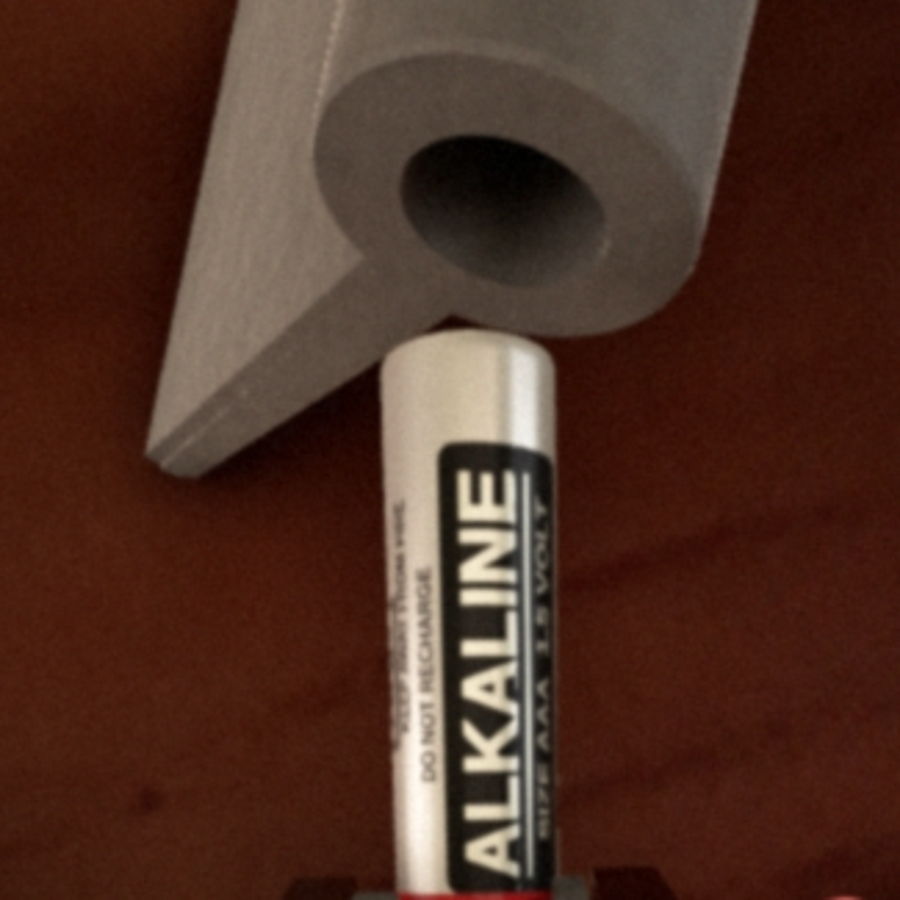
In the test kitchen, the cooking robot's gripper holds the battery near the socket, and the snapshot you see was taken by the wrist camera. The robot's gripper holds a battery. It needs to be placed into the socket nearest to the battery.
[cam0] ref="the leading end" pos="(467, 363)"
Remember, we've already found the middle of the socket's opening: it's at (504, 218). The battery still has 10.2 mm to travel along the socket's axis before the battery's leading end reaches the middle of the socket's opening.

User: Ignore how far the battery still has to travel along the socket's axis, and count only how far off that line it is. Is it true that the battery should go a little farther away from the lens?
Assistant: Yes
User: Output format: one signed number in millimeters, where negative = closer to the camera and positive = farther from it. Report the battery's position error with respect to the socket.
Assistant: -2.6
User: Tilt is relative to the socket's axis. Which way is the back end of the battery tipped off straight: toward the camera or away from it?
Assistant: The back end is tipped away from the camera.
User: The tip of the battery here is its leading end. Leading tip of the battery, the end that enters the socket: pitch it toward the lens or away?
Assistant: Away
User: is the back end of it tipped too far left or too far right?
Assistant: right
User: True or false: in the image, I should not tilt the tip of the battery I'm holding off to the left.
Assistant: True
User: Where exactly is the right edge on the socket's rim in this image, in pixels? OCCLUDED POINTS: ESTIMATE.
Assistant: (606, 251)
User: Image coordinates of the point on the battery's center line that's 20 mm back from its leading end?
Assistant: (474, 711)
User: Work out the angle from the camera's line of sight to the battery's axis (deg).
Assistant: 69°
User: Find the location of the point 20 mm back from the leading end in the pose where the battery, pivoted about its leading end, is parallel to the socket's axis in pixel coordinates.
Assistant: (394, 697)
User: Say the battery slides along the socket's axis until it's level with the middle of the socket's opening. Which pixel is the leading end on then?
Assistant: (506, 189)
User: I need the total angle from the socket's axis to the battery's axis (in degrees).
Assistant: 15°
